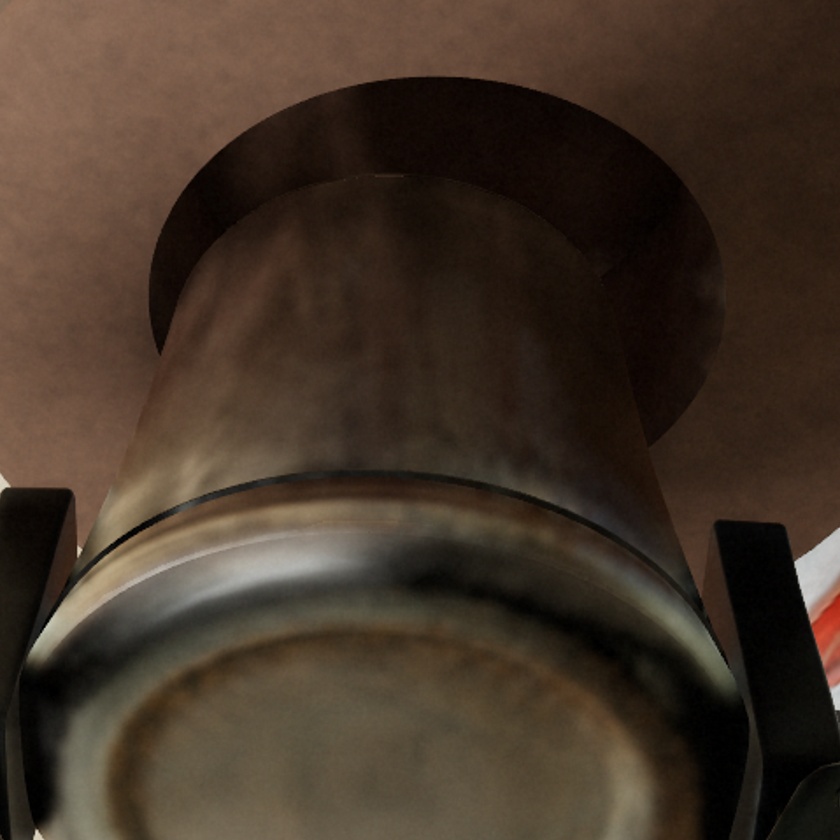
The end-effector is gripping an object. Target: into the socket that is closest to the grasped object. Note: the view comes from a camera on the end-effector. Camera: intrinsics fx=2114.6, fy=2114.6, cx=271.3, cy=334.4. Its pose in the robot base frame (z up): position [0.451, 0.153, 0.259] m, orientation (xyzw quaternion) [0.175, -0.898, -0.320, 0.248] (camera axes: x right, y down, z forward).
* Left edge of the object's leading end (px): (171, 344)
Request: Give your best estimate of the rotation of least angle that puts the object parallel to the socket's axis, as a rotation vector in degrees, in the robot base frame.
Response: [0, 0, 0]
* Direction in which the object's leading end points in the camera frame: [0.07, -0.64, 0.77]
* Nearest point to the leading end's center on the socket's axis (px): (433, 328)
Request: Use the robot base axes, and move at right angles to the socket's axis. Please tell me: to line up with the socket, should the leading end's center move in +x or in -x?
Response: -x
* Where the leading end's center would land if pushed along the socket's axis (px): (394, 338)
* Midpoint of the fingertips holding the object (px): (386, 551)
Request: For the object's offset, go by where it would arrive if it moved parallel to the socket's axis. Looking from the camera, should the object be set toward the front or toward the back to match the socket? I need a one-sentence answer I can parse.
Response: It should be set toward the front.
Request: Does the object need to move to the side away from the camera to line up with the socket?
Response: No
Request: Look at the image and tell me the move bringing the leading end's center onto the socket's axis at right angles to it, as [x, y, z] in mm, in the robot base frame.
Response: [-1.6, -5.0, 1.4]
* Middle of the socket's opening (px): (433, 315)
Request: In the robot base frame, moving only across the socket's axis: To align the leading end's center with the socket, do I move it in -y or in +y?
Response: -y
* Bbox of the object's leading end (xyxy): [172, 170, 619, 510]
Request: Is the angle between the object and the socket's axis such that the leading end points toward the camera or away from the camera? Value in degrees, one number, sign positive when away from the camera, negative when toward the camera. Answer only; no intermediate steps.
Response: +1
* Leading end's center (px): (393, 351)
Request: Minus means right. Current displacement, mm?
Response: 4 mm
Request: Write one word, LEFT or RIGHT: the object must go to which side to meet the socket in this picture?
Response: RIGHT
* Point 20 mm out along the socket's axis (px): (431, 441)
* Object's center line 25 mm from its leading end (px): (386, 512)
